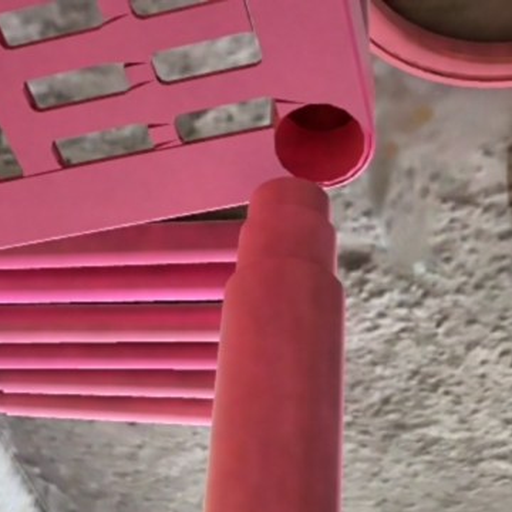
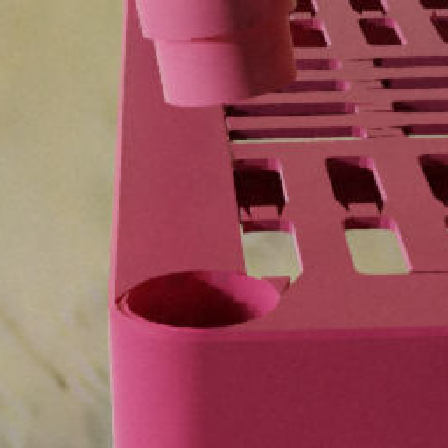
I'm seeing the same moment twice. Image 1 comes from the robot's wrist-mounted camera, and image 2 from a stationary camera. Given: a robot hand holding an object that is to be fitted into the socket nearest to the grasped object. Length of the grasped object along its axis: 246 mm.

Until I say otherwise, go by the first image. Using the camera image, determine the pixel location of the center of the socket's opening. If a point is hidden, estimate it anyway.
(319,143)

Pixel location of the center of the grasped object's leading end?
(290,207)

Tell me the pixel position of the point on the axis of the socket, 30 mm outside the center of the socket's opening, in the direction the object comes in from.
(316,223)

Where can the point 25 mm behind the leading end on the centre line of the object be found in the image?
(284,299)

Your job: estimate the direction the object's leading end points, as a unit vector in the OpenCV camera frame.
[0.05, -0.87, 0.49]

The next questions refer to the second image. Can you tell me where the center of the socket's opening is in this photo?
(202,299)

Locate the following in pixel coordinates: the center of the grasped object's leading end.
(231,86)

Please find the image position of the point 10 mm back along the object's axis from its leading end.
(218,11)

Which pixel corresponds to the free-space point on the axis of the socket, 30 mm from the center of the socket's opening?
(199,85)

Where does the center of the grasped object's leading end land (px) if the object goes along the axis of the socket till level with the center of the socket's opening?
(231,286)

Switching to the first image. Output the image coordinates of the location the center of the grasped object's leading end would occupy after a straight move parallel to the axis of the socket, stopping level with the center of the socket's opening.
(295,132)

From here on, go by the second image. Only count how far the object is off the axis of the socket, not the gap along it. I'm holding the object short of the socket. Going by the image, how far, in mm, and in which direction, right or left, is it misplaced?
4.1 mm, right

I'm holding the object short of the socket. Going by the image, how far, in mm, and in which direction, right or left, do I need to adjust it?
4.1 mm, left

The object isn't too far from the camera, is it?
Yes, it is.

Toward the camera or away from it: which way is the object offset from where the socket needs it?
Away

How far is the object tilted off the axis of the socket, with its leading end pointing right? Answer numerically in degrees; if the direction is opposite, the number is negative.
10

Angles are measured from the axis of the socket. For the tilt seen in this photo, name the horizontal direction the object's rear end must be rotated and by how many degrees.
Right, 10°

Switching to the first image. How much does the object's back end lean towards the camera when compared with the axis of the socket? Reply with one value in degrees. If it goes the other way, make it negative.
-10

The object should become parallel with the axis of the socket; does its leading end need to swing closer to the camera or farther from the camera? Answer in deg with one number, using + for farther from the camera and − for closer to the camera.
10
